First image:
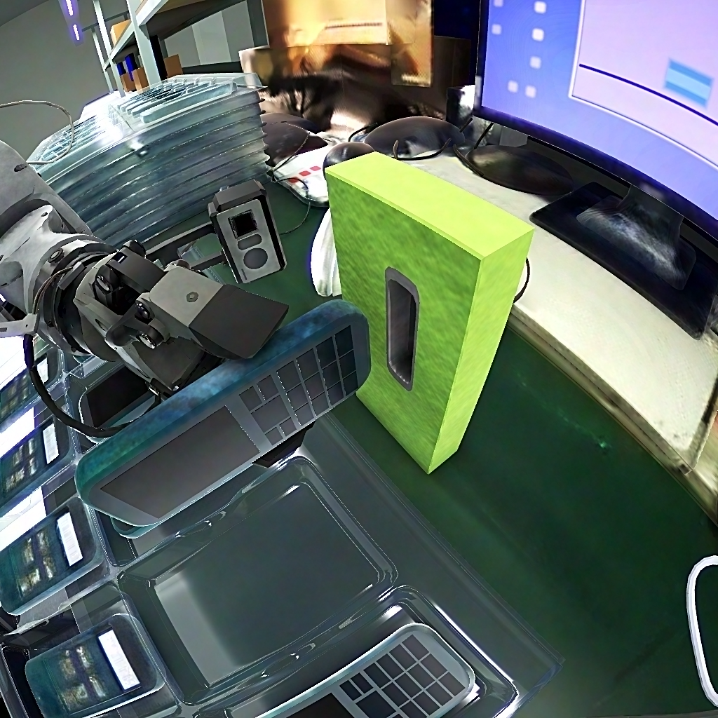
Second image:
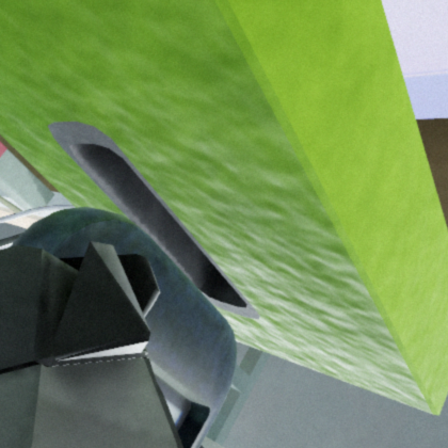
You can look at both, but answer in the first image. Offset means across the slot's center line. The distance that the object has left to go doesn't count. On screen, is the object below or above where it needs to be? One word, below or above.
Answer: above

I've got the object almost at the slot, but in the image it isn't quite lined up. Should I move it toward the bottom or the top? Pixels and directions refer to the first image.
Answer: bottom

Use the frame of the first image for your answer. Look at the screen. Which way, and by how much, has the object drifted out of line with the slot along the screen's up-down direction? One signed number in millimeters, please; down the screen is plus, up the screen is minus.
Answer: -8 mm

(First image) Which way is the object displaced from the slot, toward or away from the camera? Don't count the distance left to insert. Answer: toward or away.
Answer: away

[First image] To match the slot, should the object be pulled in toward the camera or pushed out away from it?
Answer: Pulled in
